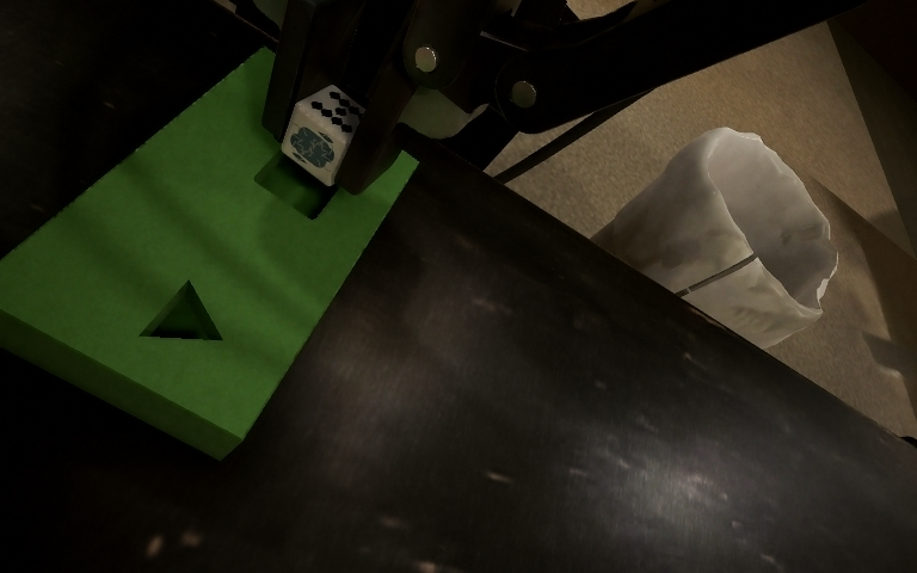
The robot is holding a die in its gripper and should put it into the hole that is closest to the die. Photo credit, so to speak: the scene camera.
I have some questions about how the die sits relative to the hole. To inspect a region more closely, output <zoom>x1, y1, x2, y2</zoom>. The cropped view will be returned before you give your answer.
<zoom>210, 70, 390, 250</zoom>
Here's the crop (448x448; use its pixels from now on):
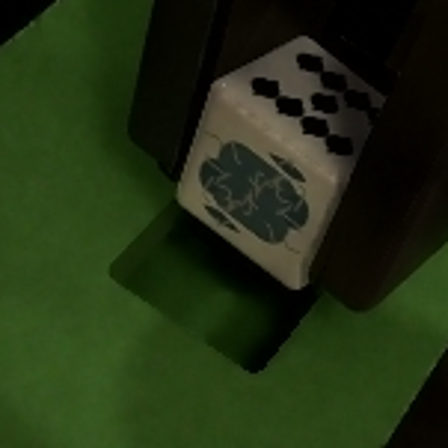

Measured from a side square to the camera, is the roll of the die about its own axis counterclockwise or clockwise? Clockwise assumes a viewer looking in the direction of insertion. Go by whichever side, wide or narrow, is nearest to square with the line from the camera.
Clockwise

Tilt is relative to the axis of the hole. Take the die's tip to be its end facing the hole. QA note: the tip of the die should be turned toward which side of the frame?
Left

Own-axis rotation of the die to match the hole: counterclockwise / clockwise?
Counterclockwise

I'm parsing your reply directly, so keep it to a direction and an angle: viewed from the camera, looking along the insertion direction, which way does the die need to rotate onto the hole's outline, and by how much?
counterclockwise 9°

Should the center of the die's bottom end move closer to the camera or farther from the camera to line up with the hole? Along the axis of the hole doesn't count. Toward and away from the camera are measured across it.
Closer

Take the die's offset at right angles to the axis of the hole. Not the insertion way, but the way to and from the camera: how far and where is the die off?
4.1 mm too far from the camera

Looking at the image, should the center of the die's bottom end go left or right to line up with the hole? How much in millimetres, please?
Left, 2.1 mm

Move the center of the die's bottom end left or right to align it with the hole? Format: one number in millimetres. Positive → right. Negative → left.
-2.1

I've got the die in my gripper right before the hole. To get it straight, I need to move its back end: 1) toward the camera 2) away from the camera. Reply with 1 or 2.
1

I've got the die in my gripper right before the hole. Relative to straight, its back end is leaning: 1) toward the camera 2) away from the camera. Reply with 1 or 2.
2

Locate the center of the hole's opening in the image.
[226, 273]

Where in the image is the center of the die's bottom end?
[276, 219]

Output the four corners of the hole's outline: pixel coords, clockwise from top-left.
[196, 172], [337, 273], [258, 378], [102, 272]

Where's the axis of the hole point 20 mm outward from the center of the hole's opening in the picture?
[282, 157]

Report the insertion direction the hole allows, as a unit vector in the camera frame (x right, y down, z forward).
[-0.51, 0.40, 0.76]

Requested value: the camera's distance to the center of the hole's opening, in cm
14.8 cm

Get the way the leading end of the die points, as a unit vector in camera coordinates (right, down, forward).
[-0.47, 0.54, 0.70]

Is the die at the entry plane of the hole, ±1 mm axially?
No

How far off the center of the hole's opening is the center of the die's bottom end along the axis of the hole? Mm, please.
7.0 mm
